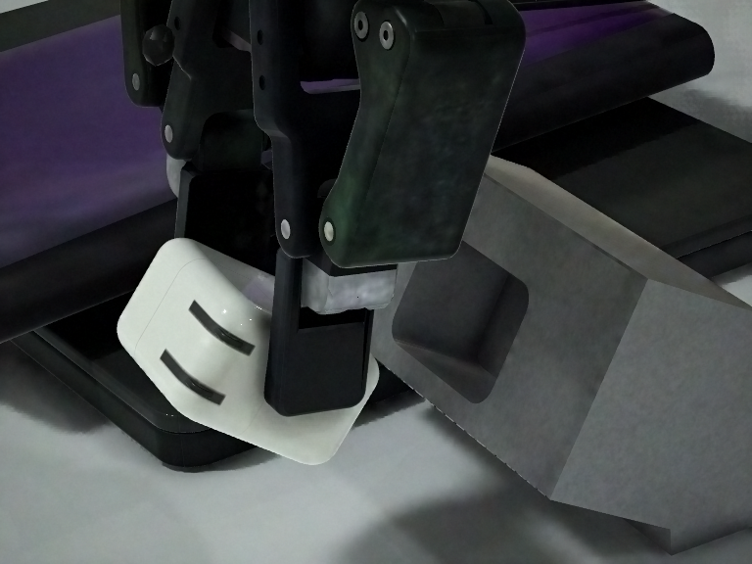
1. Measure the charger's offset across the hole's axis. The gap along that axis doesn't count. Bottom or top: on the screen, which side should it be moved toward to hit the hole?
top
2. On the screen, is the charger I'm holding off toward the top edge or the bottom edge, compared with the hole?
bottom
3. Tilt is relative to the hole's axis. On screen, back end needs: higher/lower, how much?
Lower, 7°
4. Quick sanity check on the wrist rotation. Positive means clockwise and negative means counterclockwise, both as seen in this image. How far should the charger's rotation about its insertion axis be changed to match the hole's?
-4°
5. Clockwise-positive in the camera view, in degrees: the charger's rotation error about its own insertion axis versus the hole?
4°
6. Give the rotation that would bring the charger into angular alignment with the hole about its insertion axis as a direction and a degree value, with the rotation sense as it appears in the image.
anticlockwise 4 deg
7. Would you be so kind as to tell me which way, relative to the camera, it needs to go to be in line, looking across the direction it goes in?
Away from the camera
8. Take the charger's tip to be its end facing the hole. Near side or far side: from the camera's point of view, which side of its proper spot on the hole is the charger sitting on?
Near side
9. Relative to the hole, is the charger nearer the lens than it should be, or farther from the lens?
Nearer
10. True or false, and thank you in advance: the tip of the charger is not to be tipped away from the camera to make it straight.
True
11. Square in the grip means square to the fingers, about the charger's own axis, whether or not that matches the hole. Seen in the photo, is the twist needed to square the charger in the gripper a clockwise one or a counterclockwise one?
It's a counterclockwise twist.
